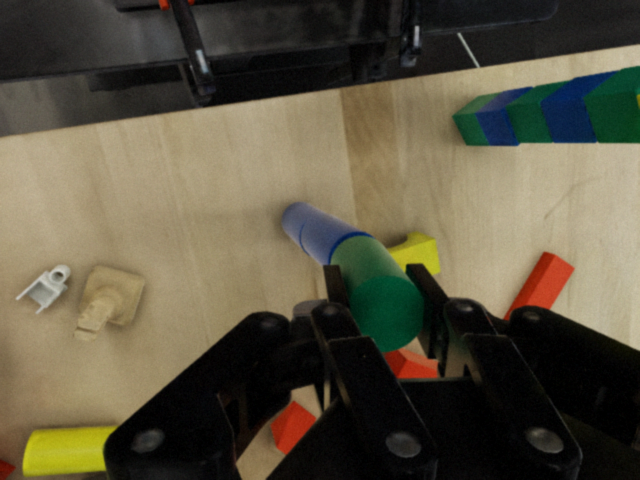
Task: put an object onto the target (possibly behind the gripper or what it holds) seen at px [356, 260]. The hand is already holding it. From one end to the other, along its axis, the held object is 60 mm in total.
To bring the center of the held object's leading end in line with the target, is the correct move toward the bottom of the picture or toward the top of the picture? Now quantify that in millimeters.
up, 0.3 mm

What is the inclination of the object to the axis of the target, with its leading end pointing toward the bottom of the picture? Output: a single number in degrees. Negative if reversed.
-1

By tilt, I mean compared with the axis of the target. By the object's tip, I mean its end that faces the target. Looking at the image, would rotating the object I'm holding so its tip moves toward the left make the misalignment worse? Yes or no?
No
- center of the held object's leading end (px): (360, 264)
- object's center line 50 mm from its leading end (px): (379, 304)
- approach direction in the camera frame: [-0.28, -0.22, 0.93]
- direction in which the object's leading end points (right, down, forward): [-0.06, -0.25, 0.97]
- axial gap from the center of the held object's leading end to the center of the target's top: 6.5 mm
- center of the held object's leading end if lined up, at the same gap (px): (360, 263)
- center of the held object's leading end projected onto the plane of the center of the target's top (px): (355, 260)
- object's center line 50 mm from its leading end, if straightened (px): (408, 300)
